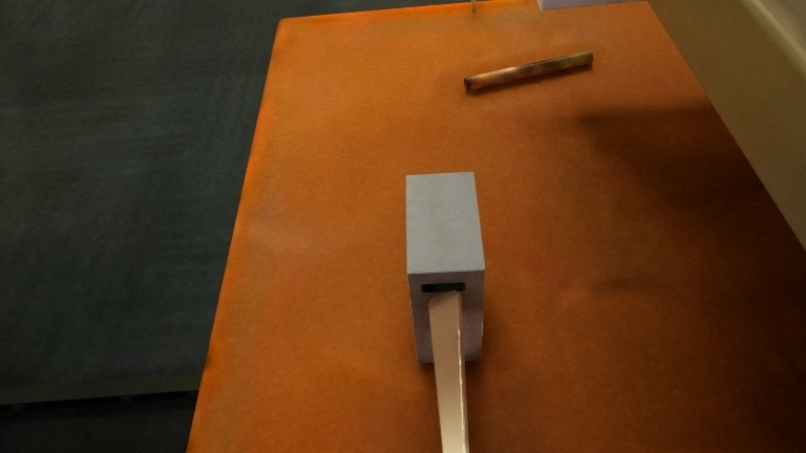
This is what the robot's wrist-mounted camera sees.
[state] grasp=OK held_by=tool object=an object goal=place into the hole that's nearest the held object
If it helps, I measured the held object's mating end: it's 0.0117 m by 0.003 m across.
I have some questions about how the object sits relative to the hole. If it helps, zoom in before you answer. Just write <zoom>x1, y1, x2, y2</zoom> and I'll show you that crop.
<zoom>350, 270, 510, 430</zoom>
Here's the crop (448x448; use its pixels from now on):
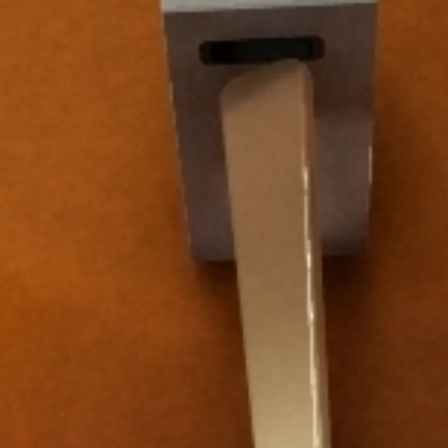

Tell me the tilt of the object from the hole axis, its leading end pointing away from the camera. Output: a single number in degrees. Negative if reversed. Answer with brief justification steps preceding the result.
Leading end at (264, 72)
30 mm back along its center line: (278, 261)
If it were straight, that would be at (277, 291)
The difference has a component of 25.7 px nearer to the camera
At about 4.25 px/mm, that's 25.7 / 4.25 = 6.0 mm
Its tail end leans asin(6.0 / 30) = 12° that way, so its leading end points further from the camera
Final answer: 12

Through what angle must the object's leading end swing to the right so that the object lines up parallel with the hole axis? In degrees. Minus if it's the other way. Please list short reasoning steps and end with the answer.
Leading end at (264, 72)
30 mm back along its center line: (278, 261)
If it were straight, that would be at (277, 291)
The difference has a component of 2.8 px to the right
At about 8.92 px/mm, that's 2.8 / 8.92 = 0.3 mm
Its tail end leans asin(0.3 / 30) = 1° that way, so its leading end points to the left
Final answer: 1

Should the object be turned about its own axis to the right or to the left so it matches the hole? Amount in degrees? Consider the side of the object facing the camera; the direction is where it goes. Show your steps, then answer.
Across its leading end, its midline runs from (226, 87) to (303, 58)
Matched to the hole, that would run from (221, 75) to (307, 70)
So it's rolled about 24° to the left
Final answer: Right, 24 degrees
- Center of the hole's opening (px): (261, 50)
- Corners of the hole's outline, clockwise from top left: (208, 43), (314, 37), (314, 58), (210, 63)
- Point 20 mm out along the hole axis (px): (270, 188)
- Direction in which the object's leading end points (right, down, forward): [0.00, -0.60, 0.80]
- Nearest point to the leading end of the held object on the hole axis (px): (263, 71)
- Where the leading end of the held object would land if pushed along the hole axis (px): (263, 51)
